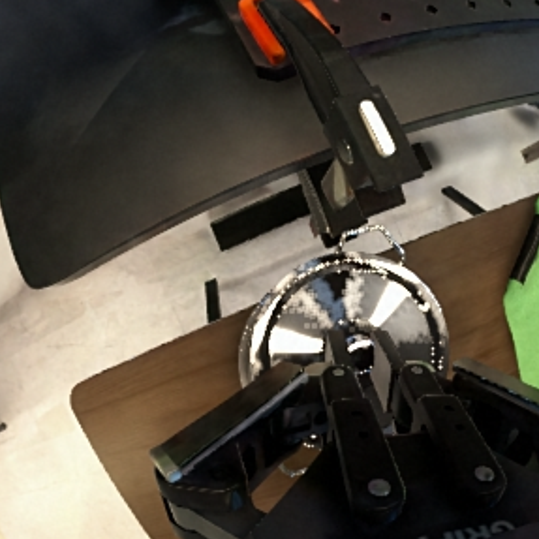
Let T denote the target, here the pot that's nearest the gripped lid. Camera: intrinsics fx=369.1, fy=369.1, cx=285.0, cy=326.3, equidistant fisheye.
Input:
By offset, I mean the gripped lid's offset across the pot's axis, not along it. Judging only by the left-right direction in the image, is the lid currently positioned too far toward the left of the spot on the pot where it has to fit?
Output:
No
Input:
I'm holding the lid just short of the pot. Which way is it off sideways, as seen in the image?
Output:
Right.
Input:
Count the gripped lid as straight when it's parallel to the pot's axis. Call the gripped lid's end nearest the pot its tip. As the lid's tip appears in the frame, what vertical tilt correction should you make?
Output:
Tip tilted up
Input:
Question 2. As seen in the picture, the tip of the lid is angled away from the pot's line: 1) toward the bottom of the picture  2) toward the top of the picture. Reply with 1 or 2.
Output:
1
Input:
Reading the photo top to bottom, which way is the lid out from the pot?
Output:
Toward the top
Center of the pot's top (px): [335, 363]
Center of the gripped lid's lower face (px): [354, 353]
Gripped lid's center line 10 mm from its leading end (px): [358, 354]
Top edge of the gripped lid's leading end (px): [352, 252]
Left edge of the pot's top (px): [237, 363]
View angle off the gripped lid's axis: 10°
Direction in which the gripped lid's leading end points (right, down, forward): [0.01, 0.03, 1.00]
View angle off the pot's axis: 16°
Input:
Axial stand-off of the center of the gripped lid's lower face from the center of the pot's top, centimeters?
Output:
Hard to tell from this far: about 0.5 to 2.5 cm. A closer look would help.
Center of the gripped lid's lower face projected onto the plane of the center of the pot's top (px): [350, 348]
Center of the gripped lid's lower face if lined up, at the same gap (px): [338, 368]
